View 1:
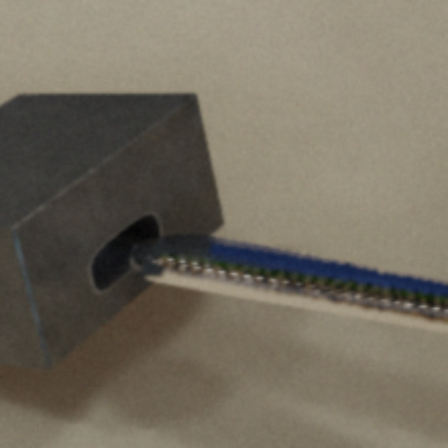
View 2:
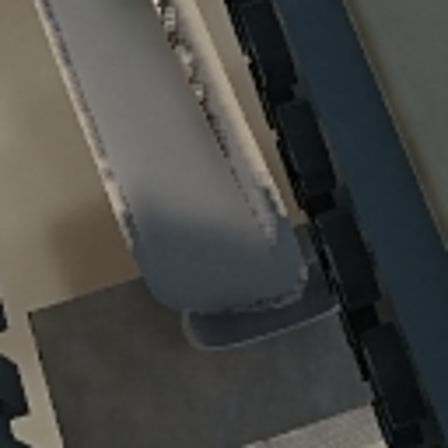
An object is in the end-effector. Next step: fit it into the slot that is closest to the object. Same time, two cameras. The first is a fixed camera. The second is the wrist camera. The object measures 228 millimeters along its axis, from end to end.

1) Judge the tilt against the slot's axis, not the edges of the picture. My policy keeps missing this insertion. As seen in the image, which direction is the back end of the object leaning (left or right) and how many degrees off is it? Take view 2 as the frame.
Left, 3.3 degrees
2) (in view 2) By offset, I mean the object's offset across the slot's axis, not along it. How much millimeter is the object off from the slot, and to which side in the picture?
3.9 mm to the left
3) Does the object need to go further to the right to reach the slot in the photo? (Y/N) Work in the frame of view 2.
Y
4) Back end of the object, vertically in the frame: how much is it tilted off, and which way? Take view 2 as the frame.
6.6°, up
